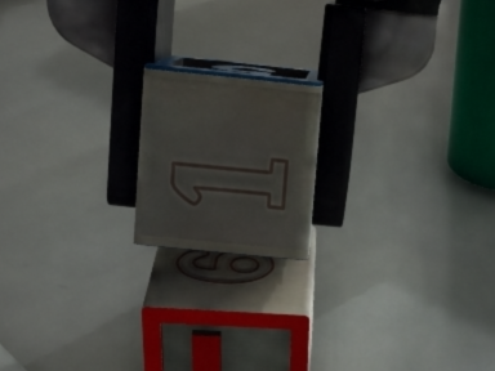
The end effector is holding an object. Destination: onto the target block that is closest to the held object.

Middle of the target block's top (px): (233, 263)
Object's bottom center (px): (228, 236)
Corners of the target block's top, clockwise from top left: (163, 215), (317, 224), (310, 316), (140, 307)
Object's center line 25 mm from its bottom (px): (239, 94)
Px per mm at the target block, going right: 5.5
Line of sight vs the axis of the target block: 56 degrees
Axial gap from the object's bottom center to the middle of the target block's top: 8 mm
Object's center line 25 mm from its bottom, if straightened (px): (228, 109)
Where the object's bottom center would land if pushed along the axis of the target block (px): (228, 273)

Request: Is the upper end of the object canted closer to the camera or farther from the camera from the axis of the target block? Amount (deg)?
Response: Farther, 22 degrees

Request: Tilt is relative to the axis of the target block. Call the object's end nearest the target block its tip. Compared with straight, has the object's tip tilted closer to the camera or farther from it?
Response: Closer to the camera.

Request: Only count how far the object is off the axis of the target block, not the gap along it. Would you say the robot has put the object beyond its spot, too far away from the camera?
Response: No

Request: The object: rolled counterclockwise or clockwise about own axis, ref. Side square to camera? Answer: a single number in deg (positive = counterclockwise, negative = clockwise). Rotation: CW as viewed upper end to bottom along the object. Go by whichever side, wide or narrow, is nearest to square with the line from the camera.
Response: -4

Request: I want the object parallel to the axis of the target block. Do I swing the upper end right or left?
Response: Left

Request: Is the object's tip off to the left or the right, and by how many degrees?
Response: The left, 4°

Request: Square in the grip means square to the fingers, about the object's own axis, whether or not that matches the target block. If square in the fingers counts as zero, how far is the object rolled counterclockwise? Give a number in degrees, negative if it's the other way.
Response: 0
